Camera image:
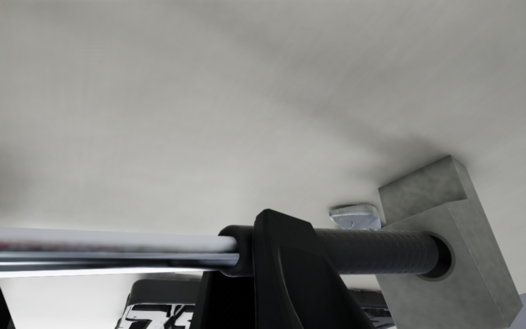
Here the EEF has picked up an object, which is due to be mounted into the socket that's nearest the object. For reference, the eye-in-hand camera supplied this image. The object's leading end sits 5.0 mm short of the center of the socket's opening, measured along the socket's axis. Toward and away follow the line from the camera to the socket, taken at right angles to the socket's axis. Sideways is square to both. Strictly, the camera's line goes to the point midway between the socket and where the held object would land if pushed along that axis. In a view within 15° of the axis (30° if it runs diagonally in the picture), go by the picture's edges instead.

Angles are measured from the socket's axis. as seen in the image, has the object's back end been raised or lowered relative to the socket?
it's been raised.
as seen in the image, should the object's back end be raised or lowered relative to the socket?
it should be lowered.
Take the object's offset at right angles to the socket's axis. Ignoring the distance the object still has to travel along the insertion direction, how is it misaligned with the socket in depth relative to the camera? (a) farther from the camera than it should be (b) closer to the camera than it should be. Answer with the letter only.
a
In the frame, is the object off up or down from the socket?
up
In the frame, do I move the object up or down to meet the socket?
down
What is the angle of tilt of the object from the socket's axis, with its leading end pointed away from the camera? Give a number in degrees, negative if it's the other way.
0
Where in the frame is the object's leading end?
[418, 252]
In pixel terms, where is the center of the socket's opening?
[428, 256]
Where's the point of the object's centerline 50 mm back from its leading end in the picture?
[368, 251]
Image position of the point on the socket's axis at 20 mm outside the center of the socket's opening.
[414, 262]
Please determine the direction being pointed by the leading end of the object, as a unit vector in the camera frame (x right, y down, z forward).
[0.73, 0.16, 0.66]
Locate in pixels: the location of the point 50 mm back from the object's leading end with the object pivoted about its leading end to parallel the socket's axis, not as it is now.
[377, 269]
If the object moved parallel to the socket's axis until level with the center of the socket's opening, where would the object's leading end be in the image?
[422, 250]
